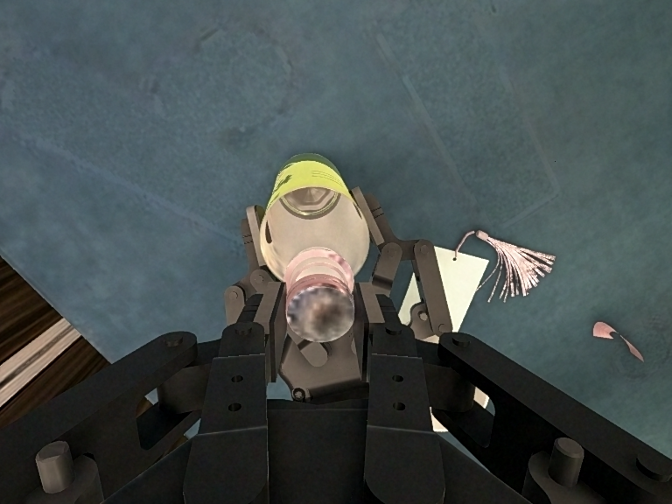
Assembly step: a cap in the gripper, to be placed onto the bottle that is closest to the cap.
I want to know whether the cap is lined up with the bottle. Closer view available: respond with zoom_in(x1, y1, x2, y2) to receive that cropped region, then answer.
zoom_in(250, 230, 390, 370)
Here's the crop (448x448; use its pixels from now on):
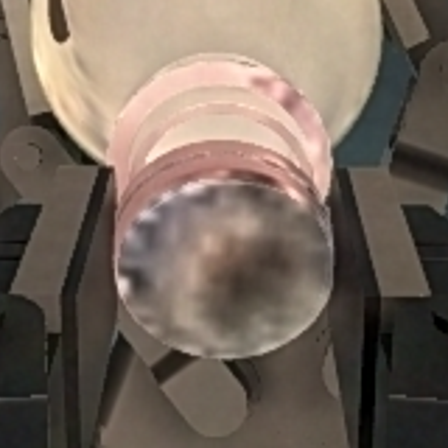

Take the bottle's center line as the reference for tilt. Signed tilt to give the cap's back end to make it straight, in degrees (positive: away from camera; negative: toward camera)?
-5°

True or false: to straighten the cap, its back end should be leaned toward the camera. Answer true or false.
true

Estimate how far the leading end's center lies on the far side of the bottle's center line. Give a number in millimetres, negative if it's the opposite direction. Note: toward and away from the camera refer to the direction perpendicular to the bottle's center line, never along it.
4

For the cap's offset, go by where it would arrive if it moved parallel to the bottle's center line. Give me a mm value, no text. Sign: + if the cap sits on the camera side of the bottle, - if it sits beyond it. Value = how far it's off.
-4

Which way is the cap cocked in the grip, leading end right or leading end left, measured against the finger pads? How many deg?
0°

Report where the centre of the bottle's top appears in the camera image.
[221, 190]

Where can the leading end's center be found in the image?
[222, 235]

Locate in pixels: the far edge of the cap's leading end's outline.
[218, 326]

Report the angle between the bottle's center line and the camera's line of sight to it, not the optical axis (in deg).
25

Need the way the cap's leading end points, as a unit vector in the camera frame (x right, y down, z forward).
[-0.03, -0.41, 0.91]

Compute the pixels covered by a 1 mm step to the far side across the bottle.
6.9

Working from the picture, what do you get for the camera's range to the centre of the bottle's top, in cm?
16.5 cm

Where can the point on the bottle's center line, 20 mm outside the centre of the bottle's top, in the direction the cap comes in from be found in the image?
[219, 262]

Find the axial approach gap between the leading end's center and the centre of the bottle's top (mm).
6

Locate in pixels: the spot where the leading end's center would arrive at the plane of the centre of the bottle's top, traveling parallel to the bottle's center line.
[222, 216]

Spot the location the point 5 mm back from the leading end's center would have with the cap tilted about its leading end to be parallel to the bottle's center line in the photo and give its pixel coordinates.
[221, 253]
